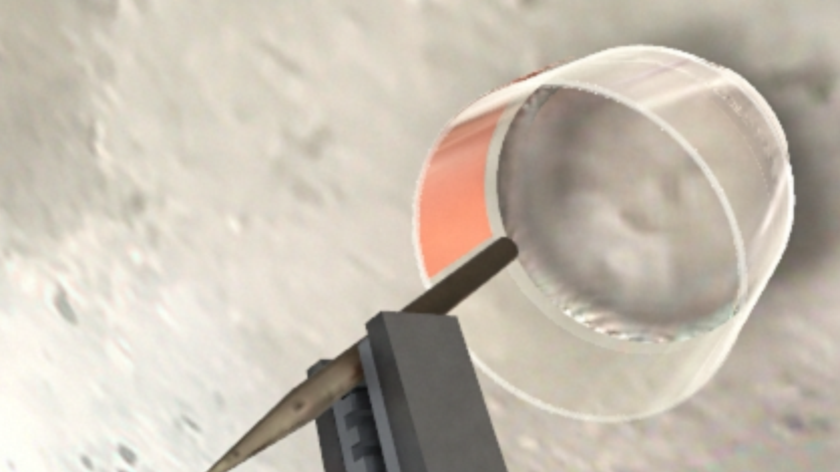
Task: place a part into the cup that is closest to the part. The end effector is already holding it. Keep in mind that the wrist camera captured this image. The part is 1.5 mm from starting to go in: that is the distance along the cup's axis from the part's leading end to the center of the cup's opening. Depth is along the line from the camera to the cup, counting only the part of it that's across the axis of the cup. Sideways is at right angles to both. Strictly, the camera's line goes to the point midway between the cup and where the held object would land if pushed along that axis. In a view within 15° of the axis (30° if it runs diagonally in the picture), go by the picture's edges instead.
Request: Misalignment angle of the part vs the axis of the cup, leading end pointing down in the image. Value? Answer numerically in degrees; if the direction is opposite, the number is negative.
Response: -1
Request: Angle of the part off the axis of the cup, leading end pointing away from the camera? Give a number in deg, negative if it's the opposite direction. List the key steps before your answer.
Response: If it were straight, the part would be seen about 37° from end-on
It's seen about 36° from end-on
Its tail end leans 37 - 36 = 1° towards the camera, so its leading end points away from the camera
Answer: +1
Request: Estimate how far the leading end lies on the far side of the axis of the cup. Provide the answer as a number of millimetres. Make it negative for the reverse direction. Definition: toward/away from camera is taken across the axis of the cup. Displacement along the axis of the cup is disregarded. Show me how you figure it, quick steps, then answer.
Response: Leading end at [507, 248], cup at [564, 261]
Gap along the axis ≈ 1.5 mm
Pushed straight in, it lands at [511, 245]
Its miss has a component of 31.2 px away from the camera
Scale that way ≈ 5.01 px/mm
Offset = 31.2 / 5.01 = 6.2 mm
Answer: +6.2
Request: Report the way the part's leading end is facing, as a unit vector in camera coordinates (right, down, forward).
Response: [0.44, -0.34, 0.83]
